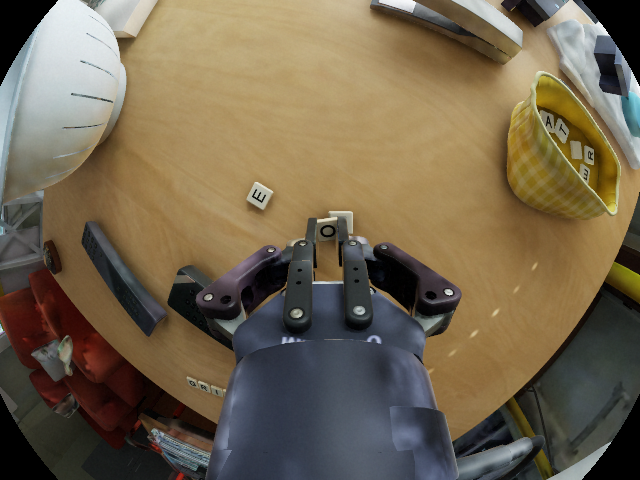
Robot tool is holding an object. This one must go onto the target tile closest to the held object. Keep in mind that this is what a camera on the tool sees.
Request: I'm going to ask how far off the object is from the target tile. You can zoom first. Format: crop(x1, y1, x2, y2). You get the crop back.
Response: crop(280, 180, 380, 280)
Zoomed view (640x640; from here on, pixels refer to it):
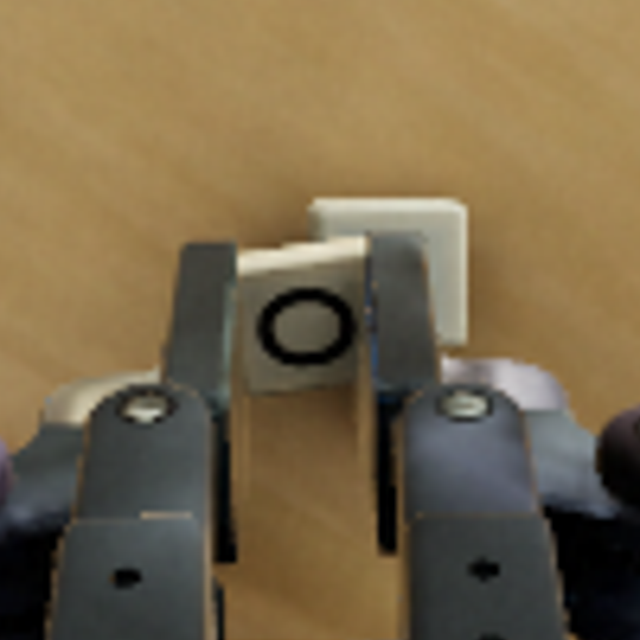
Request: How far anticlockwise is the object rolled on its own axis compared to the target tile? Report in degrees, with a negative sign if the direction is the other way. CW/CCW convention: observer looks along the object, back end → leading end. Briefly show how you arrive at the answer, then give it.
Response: Across its leading end, its midline runs from (230, 321) to (382, 300)
Matched to the target tile, that would run from (229, 313) to (383, 309)
So it's rolled about 7° anticlockwise
Final answer: 7
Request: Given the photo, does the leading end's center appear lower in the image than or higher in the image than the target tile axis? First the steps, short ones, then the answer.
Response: Leading end at (306, 311), target tile at (392, 278)
Gap along the axis ≈ 7.8 mm
Pushed straight on, it lands at (310, 297)
Its miss has a component of 21.4 px toward the bottom of the picture
Scale that way ≈ 7.74 px/mm
Offset = 21.4 / 7.74 = 2.8 mm
Final answer: Lower
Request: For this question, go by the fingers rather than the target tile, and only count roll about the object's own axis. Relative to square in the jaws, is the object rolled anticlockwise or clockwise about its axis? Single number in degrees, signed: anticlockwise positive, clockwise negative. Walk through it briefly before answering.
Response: Across its leading end, its midline runs from (230, 321) to (382, 300)
Square in the fingers, that would run from (229, 312) to (383, 309)
So it's rolled about 8° anticlockwise
Final answer: 8
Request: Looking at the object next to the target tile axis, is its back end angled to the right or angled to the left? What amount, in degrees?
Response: Hard to tell from this view: somewhere between 6° left and 40° right. A closer look or another angle would help.
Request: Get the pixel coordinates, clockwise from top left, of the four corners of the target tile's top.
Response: (316, 204), (467, 204), (466, 351), (318, 351)
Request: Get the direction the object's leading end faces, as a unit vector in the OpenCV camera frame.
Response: [0.02, -0.53, 0.85]
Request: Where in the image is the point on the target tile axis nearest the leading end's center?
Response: (390, 291)
